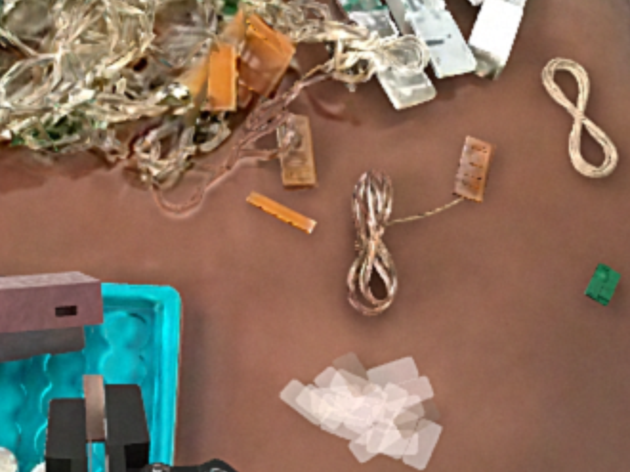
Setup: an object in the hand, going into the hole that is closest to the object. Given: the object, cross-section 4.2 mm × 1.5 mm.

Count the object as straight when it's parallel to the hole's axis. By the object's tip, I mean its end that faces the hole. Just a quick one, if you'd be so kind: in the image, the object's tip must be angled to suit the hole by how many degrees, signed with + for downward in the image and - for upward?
+27°

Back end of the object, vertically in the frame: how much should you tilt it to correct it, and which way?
27°, up

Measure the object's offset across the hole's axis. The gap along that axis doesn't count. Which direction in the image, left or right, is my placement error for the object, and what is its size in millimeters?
Right, 5.1 mm

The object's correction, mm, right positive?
-5.1 mm

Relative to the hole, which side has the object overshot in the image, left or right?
Right

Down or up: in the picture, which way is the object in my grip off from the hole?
down

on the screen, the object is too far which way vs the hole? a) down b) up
a

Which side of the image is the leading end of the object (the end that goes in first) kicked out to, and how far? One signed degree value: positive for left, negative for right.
-10°

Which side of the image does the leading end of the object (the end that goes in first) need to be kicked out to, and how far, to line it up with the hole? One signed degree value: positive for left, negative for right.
10°
